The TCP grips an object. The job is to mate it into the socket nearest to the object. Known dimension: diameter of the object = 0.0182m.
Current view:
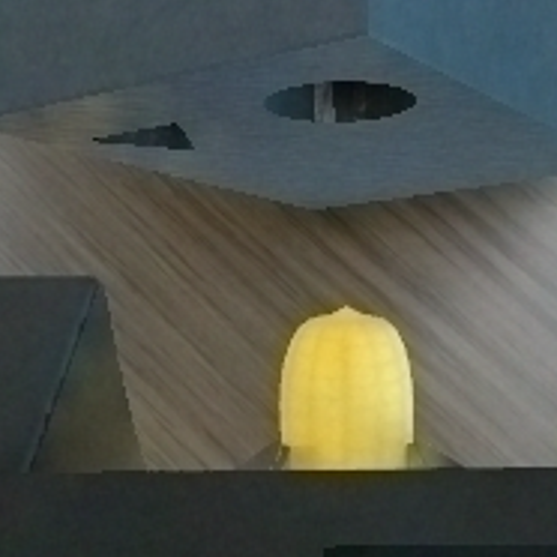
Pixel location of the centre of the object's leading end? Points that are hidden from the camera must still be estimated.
(345, 306)

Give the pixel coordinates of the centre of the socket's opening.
(339, 103)

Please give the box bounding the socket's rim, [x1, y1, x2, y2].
[263, 81, 415, 122]

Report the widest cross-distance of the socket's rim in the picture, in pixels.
152 px

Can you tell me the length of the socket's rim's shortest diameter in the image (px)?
40 px

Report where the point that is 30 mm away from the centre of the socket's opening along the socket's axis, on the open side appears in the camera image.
(345, 319)

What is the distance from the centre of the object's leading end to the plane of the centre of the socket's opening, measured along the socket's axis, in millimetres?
28.0 mm

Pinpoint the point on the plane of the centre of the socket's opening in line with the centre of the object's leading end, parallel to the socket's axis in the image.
(340, 108)

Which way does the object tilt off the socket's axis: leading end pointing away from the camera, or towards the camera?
towards

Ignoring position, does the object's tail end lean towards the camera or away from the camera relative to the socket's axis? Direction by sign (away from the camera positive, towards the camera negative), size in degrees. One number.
12

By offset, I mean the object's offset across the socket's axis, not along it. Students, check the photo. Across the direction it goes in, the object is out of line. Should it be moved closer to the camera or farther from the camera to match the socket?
Closer

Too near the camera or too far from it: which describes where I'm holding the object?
Too far from it.
